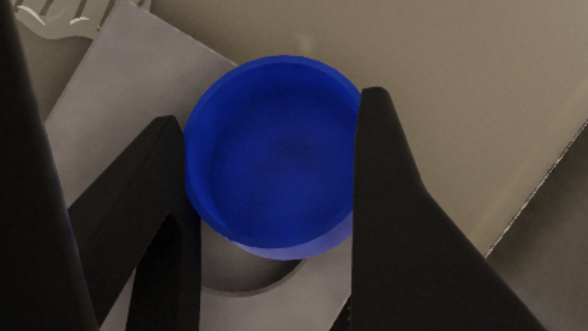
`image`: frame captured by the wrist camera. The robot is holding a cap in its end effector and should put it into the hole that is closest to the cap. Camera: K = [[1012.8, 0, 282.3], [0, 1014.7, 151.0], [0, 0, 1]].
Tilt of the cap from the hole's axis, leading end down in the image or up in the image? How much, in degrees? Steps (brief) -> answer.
Leading end at (292, 169)
10 mm back along its center line: (277, 151)
If it were straight, that would be at (295, 171)
The difference has a component of 20.2 px up in the image
At about 6.82 px/mm, that's 20.2 / 6.82 = 3.0 mm
Its tail end leans asin(3.0 / 10) = 17° that way, so its leading end points down in the image
Final answer: down, 17 degrees
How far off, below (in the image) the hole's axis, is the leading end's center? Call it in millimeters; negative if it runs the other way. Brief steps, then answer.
Leading end at (292, 169), hole at (235, 209)
Gap along the axis ≈ 26.4 mm
Pushed straight in, it lands at (285, 166)
Its miss has a component of 43.4 px up in the image
Scale that way ≈ 5.5 px/mm
Offset = 43.4 / 5.5 = 7.9 mm
Final answer: -7.9
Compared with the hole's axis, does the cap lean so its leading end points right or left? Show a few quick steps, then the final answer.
Leading end at (292, 169)
10 mm back along its center line: (277, 151)
If it were straight, that would be at (295, 171)
The difference has a component of 17.4 px left
At about 6.81 px/mm, that's 17.4 / 6.81 = 2.6 mm
Its tail end leans asin(2.6 / 10) = 15° that way, so its leading end points right
Final answer: right
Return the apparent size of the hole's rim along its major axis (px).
177 px
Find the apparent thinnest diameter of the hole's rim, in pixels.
175 px
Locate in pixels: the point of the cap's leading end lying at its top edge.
(298, 81)
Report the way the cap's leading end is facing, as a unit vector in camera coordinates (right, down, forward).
[0.22, 0.29, 0.93]
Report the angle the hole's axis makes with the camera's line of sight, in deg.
4 degrees
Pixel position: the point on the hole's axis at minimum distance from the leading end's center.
(233, 220)
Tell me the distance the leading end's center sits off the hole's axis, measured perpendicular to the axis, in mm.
12.1 mm
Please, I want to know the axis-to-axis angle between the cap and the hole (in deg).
23 degrees
